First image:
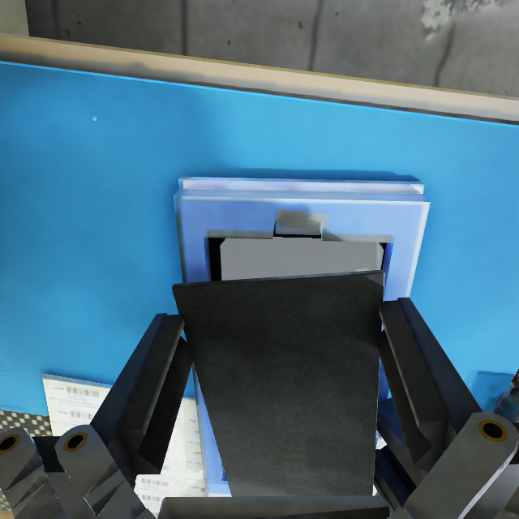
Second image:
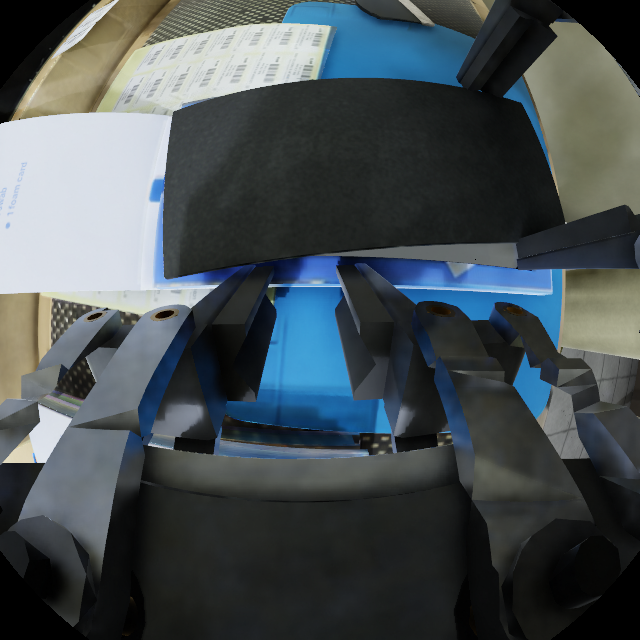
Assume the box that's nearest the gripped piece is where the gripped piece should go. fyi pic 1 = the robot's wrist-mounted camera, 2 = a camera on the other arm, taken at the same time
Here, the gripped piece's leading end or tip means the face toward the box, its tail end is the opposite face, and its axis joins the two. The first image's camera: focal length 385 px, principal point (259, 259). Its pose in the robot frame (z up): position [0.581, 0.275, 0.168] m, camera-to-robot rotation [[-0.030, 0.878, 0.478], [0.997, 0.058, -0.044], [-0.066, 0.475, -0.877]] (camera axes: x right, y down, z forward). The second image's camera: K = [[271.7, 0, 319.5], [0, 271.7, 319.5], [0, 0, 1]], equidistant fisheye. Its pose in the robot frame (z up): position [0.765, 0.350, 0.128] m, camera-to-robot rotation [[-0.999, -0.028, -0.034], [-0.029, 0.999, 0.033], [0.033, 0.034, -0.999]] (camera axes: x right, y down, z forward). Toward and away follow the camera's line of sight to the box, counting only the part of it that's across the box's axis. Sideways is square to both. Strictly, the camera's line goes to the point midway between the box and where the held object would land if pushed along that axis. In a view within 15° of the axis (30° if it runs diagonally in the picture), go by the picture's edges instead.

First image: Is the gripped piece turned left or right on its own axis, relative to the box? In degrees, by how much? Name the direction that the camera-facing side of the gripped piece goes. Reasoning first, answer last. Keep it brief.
Across its leading end, its midline runs from (212, 426) to (375, 422)
Matched to the box, that would run from (211, 420) to (374, 428)
So it's rolled about 7° left
So: 7° left
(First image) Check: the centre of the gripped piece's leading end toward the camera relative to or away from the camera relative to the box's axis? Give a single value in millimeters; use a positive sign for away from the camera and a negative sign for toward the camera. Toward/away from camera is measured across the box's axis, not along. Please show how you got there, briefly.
The first image: leading end at (292, 424), box at (289, 383)
The second image: leading end at (385, 148), box at (381, 172)
Let g be the gap along the axis, d the offset away from the first image's camera, and s the offset to the right in the first image
s ≈ 1.1 mm
In the first image it looks 18.9 mm out along the axis: 0.72 g + 0.69 d = 18.9
In the second image it looks 9.4 mm out along the axis: 0.54 g - 0.41 d - 0.73 s = 9.4
Solving: g = 22.1 mm, d = 4.3 mm
So: 4.3
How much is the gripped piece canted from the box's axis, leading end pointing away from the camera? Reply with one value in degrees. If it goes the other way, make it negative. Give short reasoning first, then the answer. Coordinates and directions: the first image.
If it were straight, the gripped piece would be seen about 51° from end-on
It's seen about 54° from end-on
Its tail end leans 54 - 51 = 3° away from the camera, so its leading end points toward the camera
So: -3
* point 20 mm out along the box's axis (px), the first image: (289, 414)
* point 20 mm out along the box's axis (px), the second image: (394, 149)
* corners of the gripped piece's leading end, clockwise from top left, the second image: (174, 113), (519, 104), (567, 244), (166, 280)
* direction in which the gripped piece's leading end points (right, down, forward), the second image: [0.01, -0.04, 1.00]
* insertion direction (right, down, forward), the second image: [-0.03, -0.03, 1.00]
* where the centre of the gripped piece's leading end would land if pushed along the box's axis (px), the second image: (373, 174)
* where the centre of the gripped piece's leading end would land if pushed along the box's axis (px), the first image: (291, 389)
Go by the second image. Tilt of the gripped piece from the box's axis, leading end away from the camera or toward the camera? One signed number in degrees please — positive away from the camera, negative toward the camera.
1
